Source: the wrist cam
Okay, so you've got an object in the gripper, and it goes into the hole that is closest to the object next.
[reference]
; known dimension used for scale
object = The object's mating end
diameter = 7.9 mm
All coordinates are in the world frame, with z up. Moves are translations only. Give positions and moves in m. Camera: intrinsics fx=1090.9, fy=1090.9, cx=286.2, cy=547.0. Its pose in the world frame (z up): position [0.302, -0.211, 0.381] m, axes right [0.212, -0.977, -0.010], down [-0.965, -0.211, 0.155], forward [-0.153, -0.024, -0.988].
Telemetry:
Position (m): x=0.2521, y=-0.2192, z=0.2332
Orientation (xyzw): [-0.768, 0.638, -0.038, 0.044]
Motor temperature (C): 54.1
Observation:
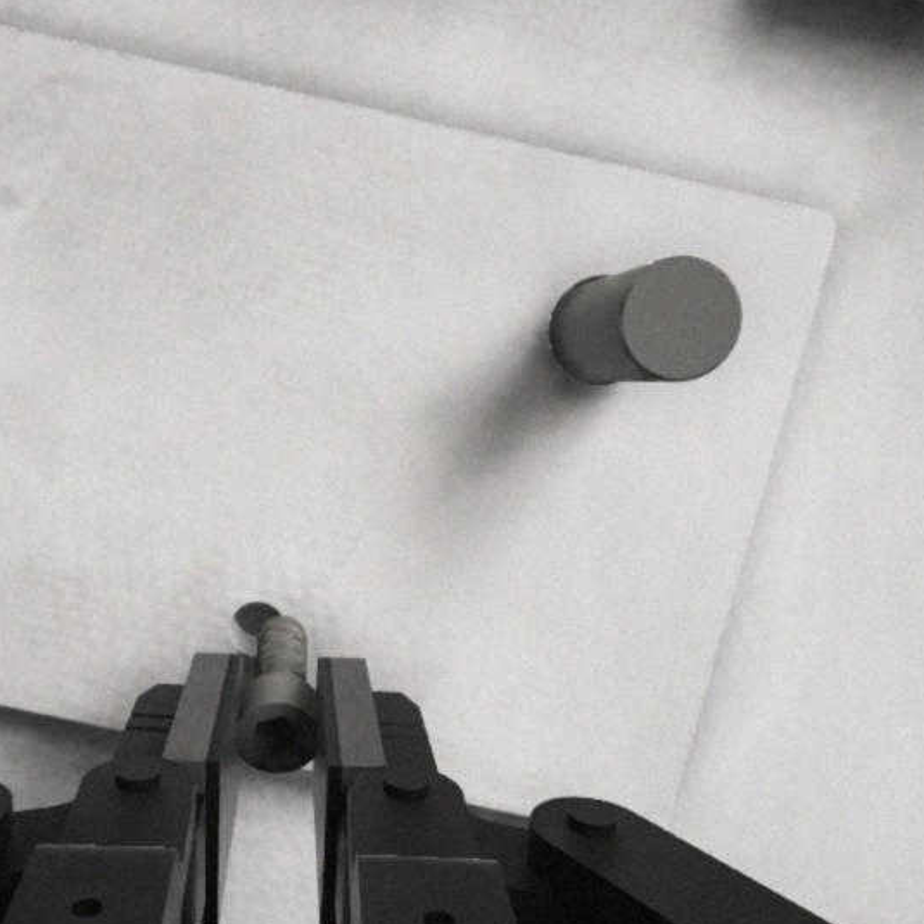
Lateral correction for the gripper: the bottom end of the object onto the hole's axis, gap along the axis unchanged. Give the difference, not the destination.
x=-0.0004, y=0.0043, z=0.0000
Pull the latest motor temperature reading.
54.1 C
